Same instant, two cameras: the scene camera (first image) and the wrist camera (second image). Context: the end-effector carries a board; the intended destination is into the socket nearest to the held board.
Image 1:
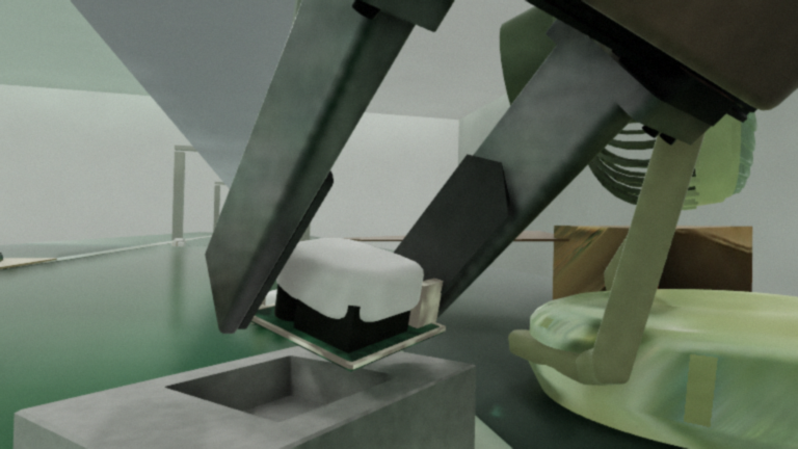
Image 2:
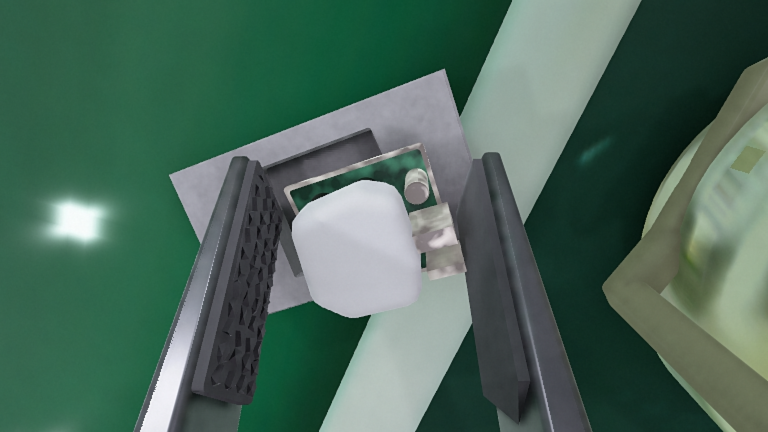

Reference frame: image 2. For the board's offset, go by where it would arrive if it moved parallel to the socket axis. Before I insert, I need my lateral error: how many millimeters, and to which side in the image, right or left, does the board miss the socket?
16.0 mm, right

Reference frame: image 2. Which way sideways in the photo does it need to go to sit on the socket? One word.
left

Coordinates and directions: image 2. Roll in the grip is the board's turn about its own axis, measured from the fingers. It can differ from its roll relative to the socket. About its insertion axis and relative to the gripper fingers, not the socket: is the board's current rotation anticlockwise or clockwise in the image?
anticlockwise

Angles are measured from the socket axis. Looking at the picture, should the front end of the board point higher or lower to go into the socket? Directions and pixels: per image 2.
lower

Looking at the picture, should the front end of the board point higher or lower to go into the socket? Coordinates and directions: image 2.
lower

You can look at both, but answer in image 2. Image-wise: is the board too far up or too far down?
Too far down

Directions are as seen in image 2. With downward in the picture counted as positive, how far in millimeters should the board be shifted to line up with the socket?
-2.7 mm

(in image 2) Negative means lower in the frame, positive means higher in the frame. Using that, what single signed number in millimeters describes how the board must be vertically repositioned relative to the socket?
+2.7 mm
